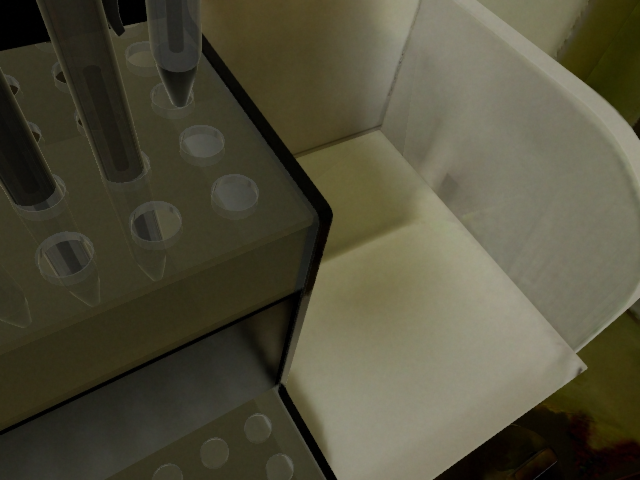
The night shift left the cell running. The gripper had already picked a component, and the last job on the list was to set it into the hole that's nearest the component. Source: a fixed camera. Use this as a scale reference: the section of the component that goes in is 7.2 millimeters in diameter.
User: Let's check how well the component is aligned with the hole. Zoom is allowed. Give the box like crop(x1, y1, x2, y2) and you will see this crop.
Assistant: crop(60, 30, 330, 300)
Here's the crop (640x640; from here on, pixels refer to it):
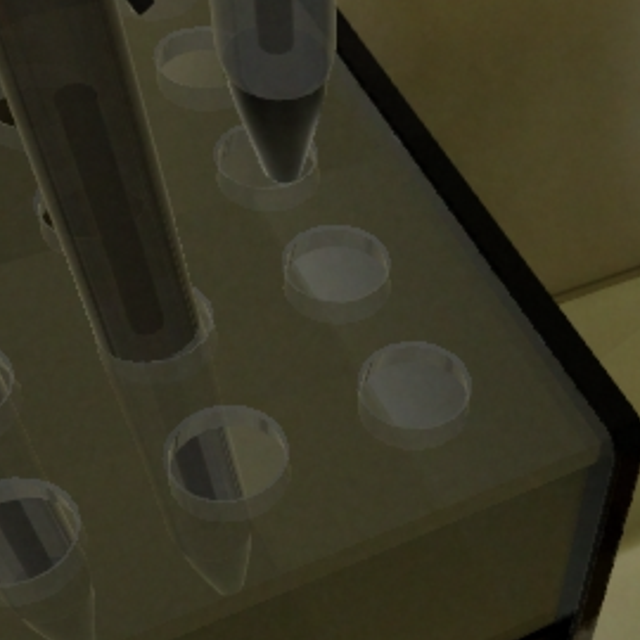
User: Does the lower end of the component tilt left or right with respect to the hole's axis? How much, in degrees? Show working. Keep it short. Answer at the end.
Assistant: Lower end at (283, 175)
10 mm back along its center line: (279, 101)
If it were straight, that would be at (275, 93)
The difference has a component of 2.9 px right
At about 10.91 px/mm, that's 2.9 / 10.91 = 0.3 mm
Its upper end leans asin(0.3 / 10) = 2° that way, so its lower end points left
Final answer: 2° left
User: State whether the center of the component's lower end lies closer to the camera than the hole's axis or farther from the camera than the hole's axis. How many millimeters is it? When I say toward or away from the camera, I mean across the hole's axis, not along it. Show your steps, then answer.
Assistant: Lower end at (283, 175), hole at (336, 263)
Gap along the axis ≈ 13.5 mm
Pushed straight in, it lands at (292, 271)
Its miss has a component of 6.9 px closer to the camera
Scale that way ≈ 6.48 px/mm
Offset = 6.9 / 6.48 = 1.1 mm
Final answer: 1.1 mm closer
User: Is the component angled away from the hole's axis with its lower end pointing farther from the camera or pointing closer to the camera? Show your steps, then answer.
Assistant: If it were straight, the component would be seen about 49° from end-on
It's seen about 42° from end-on
Its upper end leans 49 - 42 = 7° closer to the camera, so its lower end points farther from the camera
Final answer: Farther
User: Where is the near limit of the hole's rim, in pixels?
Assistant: (339, 299)
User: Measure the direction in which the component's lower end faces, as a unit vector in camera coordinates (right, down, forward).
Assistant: [-0.19, 0.47, 0.86]
